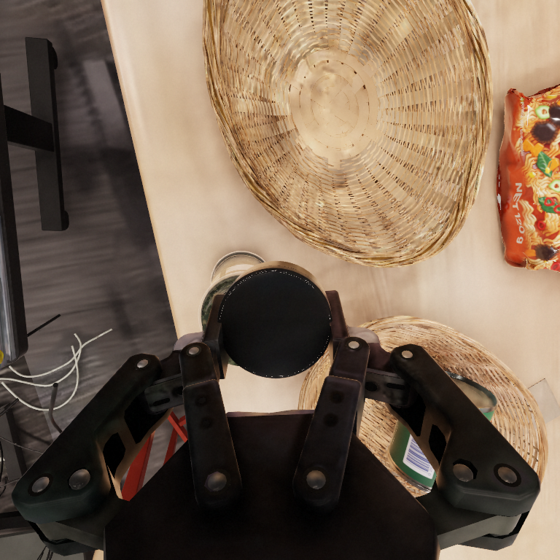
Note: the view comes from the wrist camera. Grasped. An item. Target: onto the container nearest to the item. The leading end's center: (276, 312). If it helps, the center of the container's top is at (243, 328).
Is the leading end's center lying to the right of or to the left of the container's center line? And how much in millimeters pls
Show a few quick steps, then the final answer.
Leading end at (276, 312), container at (243, 328)
Gap along the axis ≈ 11.5 mm
Pushed straight on, it lands at (274, 306)
Its miss has a component of 34.3 px to the right
Scale that way ≈ 1.98 px/mm
Offset = 34.3 / 1.98 = 17.3 mm
Final answer: Right, 17.3 mm
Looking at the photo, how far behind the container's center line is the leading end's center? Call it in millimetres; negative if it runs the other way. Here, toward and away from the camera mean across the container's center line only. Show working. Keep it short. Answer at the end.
Leading end at (276, 312), container at (243, 328)
Gap along the axis ≈ 11.5 mm
Pushed straight on, it lands at (274, 306)
Its miss has a component of 16.1 px toward the viewer
Scale that way ≈ 1.89 px/mm
Offset = 16.1 / 1.89 = 8.5 mm
Final answer: -8.5
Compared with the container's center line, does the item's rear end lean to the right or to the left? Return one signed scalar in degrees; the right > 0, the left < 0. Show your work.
Leading end at (276, 312)
10 mm back along its center line: (275, 318)
If it were straight, that would be at (279, 318)
The difference has a component of 3.3 px to the left
At about 2.22 px/mm, that's 3.3 / 2.22 = 1.5 mm
Its rear end leans asin(1.5 / 10) = 9° that way, so its leading end points to the right
Final answer: -9
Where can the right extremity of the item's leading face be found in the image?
(329, 305)
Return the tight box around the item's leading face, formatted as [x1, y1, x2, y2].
[225, 261, 329, 361]
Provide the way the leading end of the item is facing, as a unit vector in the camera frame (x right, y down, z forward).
[0.05, -0.20, 0.98]
